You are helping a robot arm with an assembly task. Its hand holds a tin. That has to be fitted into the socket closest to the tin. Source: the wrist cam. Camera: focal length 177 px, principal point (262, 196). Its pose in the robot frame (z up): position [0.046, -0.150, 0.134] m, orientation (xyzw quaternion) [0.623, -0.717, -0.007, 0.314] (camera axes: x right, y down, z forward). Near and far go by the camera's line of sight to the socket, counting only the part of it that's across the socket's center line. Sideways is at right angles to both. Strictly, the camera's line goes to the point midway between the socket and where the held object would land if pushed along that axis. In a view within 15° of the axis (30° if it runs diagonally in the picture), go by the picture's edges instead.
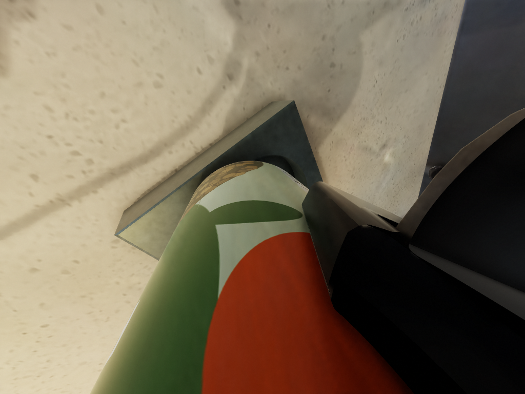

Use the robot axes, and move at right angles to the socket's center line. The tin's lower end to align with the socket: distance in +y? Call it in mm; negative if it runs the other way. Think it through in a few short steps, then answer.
Move right ≈ 15.4 mm, along [0.55, -0.84, 0.00]
Move away from the camera ≈ 13.9 mm, along [-0.84, -0.55, 0.00]
y: 15.4 × -0.84 + 13.9 × -0.55 = -20.6 mm
Final answer: -20.6
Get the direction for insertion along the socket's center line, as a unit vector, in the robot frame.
[0.00, 0.00, -1.00]
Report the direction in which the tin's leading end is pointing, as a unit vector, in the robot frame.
[-0.09, -0.27, -0.96]
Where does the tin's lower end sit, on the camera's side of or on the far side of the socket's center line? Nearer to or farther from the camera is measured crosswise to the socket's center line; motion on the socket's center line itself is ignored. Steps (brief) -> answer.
Leading end at (250, 218), socket at (267, 204)
Gap along the axis ≈ 15.3 mm
Pushed straight in, it lands at (242, 208)
Its miss has a component of 15.0 px towards the camera
Scale that way ≈ 1.08 px/mm
Offset = 15.0 / 1.08 = 13.9 mm
Final answer: Camera's side
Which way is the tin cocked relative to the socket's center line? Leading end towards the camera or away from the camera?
Away
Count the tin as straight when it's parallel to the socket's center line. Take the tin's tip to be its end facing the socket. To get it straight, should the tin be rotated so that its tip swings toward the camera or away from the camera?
Toward the camera
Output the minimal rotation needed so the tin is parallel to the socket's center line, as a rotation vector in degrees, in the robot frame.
[16, -5, 0]
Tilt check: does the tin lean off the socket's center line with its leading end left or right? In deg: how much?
Right, 10 deg
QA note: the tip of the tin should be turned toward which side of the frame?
Left
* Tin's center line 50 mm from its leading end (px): (264, 281)
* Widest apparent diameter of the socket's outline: 100 px
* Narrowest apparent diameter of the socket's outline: 78 px
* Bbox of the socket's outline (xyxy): [218, 155, 307, 245]
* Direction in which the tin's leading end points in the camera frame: [-0.17, -0.37, 0.91]
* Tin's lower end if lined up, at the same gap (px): (277, 214)
